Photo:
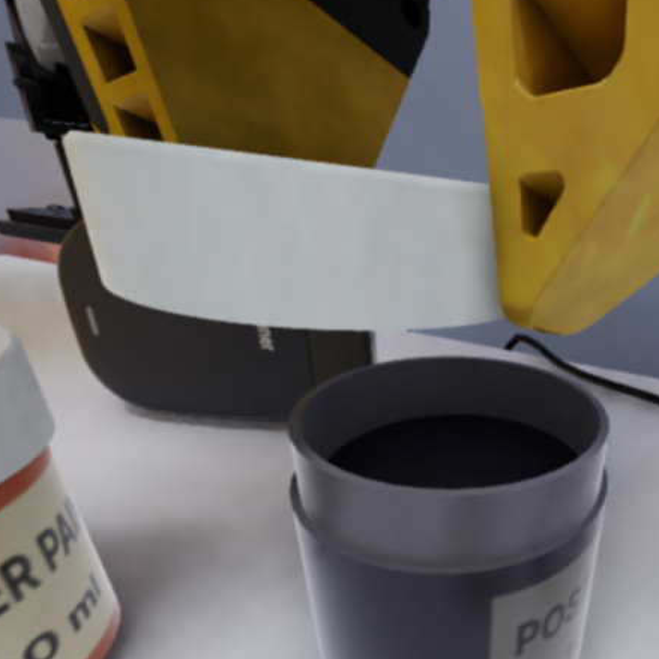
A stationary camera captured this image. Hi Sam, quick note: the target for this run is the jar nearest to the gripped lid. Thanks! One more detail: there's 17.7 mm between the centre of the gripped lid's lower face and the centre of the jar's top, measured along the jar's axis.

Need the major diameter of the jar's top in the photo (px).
320 px

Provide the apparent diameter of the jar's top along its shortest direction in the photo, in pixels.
139 px

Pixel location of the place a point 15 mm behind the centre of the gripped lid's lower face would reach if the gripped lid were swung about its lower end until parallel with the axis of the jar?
[341, 167]

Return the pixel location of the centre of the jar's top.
[458, 406]

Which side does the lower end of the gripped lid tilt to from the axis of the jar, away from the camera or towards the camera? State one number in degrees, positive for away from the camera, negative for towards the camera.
-1

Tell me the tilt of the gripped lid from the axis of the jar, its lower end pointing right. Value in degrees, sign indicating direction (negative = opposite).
-1

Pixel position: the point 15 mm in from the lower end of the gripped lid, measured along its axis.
[344, 167]

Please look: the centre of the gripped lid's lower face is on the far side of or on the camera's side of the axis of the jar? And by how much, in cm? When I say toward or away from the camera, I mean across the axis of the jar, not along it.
far side, 0.66 cm

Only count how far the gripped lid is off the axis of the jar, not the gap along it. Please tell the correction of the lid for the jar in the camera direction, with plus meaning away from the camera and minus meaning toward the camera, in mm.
-6.6 mm

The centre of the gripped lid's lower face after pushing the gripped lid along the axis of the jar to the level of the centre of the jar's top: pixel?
[363, 392]

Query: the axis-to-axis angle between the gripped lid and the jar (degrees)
2°
